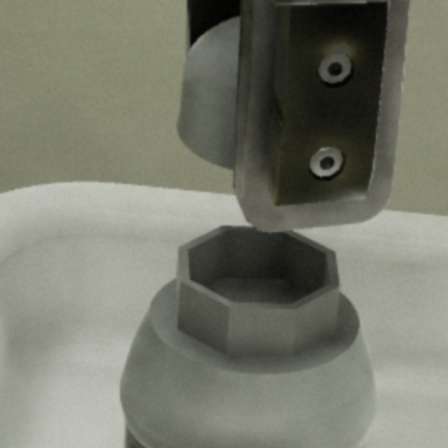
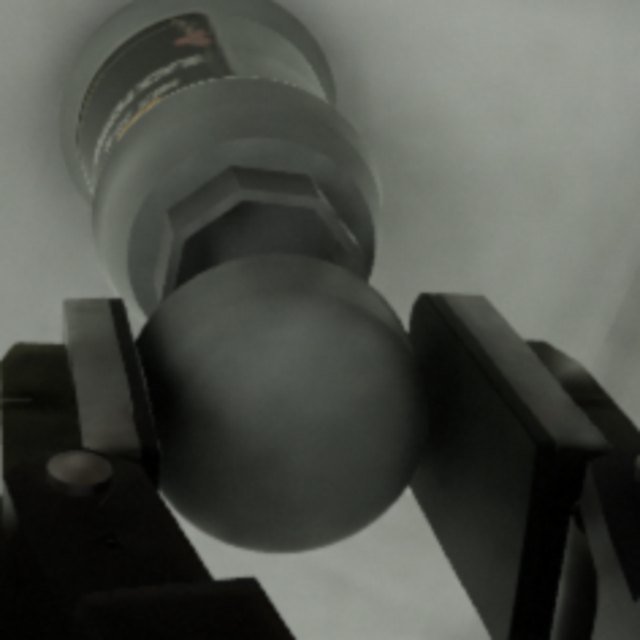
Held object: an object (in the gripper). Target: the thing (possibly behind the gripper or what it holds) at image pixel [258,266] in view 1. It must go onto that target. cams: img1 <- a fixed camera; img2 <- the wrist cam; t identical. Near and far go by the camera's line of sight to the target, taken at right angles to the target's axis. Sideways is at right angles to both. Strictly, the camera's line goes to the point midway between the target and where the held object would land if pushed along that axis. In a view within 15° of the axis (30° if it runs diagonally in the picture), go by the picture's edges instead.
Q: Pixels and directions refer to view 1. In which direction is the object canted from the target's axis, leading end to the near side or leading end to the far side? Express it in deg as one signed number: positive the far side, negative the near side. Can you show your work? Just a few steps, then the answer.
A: Leading end at [285, 123]
10 mm back along its center line: [285, 60]
If it were straight, that would be at [290, 61]
The difference has a component of 0.0 px to the far side
At about 3.28 px/mm, that's 0.0 / 3.28 = 0.0 mm
Its back end leans asin(0.0 / 10) = 0° that way
Answer: 0

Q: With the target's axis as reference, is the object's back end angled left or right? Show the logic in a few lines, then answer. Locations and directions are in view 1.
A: Leading end at [285, 123]
10 mm back along its center line: [285, 60]
If it were straight, that would be at [290, 61]
The difference has a component of 5.7 px left
At about 7.08 px/mm, that's 5.7 / 7.08 = 0.8 mm
Its back end leans asin(0.8 / 10) = 5° that way, so its leading end points right
Answer: left

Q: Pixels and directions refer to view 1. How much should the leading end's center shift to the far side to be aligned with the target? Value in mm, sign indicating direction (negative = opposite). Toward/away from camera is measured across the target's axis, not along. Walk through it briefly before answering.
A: View 1: leading end at [285, 123], target at [258, 266]
View 2: leading end at [268, 392], target at [261, 282]
Let g be the gap along the axis, d the offset away from view 1's camera, and s the offset to the right in view 1
s ≈ 2.4 mm
In view 1 it looks 20.7 mm out along the axis: 0.86 g + 0.51 d = 20.7
In view 2 it looks -3.6 mm across the axis (right is positive): 0.81 d - 0.59 s = -3.6
Solving: g = 25.7 mm, d = -2.7 mm
Answer: 2.7

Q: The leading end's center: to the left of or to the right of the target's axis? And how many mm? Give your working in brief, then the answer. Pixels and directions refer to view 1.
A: Leading end at [285, 123], target at [258, 266]
Gap along the axis ≈ 25.7 mm
Pushed straight on, it lands at [274, 277]
Its miss has a component of 16.4 px right
Scale that way ≈ 6.83 px/mm
Offset = 16.4 / 6.83 = 2.4 mm
Answer: right, 2.4 mm
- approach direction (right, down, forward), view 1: [-0.10, 0.85, 0.51]
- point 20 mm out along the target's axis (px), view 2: [290, 354]
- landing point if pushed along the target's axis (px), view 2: [234, 295]

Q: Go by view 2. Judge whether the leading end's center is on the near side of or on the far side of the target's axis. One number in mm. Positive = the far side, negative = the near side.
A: 0.4
